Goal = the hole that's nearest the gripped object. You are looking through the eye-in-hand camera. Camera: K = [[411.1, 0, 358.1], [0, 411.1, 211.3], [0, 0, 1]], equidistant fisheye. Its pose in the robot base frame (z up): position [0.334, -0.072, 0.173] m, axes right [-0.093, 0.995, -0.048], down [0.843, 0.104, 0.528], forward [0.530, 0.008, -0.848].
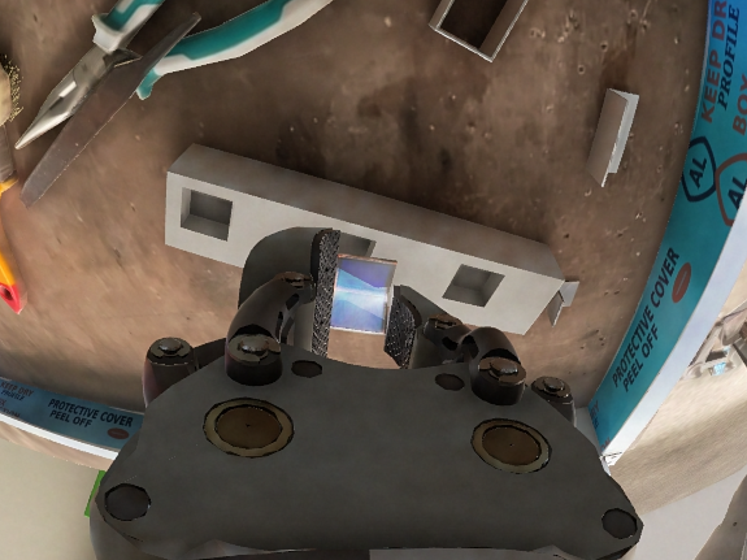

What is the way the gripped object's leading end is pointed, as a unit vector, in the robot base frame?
[-0.07, 0.00, -1.00]

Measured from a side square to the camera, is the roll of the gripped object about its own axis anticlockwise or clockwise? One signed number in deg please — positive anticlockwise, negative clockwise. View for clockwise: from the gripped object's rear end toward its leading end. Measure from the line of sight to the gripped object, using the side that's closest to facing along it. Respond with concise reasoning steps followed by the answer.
Across its leading end, its midline runs from (335, 271) to (391, 279)
Square to the camera, that would run from (335, 273) to (392, 277)
So it's rolled about 6° clockwise
Answer: -6

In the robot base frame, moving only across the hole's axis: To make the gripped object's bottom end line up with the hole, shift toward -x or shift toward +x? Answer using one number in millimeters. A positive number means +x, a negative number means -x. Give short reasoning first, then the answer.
Move to the right ≈ -9.0 mm, along [-0.01, 1.00, 0.00]
Move away from the viewer ≈ 12.6 mm, along [1.00, 0.01, 0.00]
x: -9.0 × -0.01 + 12.6 × 1.0 = 12.7 mm
Answer: 12.7

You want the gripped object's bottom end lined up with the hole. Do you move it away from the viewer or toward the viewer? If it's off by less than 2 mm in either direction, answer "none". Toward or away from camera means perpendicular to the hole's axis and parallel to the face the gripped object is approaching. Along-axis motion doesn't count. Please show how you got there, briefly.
Leading end at (363, 275), hole at (343, 253)
Gap along the axis ≈ 28.0 mm
Pushed straight in, it lands at (366, 232)
Its miss has a component of 23.4 px toward the viewer
Scale that way ≈ 1.86 px/mm
Offset = 23.4 / 1.86 = 12.6 mm
Answer: away

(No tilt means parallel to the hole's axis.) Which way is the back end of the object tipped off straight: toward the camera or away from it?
The back end is tipped away from the camera.

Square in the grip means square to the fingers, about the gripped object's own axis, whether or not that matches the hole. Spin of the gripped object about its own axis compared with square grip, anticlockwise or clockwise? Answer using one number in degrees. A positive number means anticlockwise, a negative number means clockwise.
-2

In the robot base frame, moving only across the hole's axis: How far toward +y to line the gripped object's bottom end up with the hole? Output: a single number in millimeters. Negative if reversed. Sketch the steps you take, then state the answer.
Move to the right ≈ -9.0 mm, along [-0.01, 1.00, 0.00]
Move away from the viewer ≈ 12.6 mm, along [1.00, 0.01, 0.00]
y: -9.0 × 1.0 + 12.6 × 0.01 = -8.9 mm
Answer: -8.9

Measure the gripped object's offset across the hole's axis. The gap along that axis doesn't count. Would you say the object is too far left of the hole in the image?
No

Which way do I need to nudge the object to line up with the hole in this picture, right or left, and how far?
Left, 9.0 mm

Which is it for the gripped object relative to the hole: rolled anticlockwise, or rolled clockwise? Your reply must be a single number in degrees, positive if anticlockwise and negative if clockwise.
8

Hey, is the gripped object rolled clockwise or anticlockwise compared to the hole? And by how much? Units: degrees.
8° anticlockwise
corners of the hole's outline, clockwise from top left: (323, 226), (376, 241), (361, 278), (311, 265)
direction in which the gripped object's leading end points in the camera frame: [0.06, -0.58, 0.81]
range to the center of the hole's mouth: 18.1 cm
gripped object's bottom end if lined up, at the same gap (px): (337, 297)
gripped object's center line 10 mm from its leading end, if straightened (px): (362, 294)
